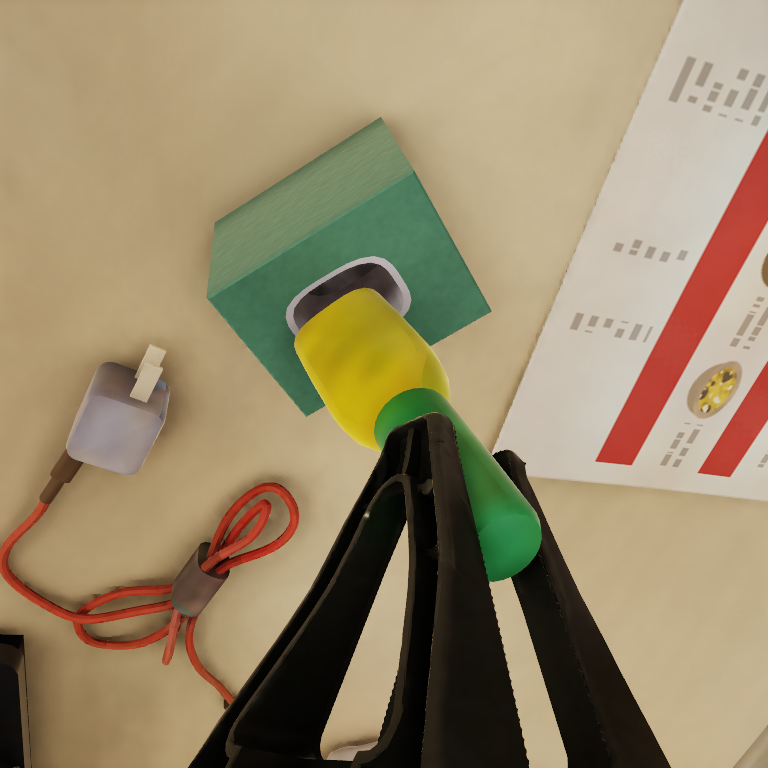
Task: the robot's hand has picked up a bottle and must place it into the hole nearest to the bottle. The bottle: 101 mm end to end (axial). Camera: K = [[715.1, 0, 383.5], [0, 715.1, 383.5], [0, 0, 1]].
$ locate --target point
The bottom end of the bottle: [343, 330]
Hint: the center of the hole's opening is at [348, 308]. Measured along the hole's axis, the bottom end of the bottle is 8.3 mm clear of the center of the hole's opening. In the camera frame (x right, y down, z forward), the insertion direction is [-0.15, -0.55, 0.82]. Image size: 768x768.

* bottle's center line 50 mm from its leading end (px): [405, 413]
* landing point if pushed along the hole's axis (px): [340, 316]
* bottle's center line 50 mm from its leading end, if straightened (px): [366, 437]

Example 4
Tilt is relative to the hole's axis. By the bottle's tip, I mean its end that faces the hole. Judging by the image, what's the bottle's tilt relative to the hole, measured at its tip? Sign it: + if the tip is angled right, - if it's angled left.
-11.2°

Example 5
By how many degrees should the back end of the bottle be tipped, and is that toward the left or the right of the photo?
11.2°, toward the left.

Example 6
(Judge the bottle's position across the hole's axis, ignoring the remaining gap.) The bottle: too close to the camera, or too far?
Too far

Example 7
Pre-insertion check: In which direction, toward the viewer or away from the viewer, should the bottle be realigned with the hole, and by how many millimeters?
Toward the viewer, 2.0 mm

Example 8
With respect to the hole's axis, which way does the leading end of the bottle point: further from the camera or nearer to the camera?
further

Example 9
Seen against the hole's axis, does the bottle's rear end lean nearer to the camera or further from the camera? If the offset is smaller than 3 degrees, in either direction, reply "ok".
nearer
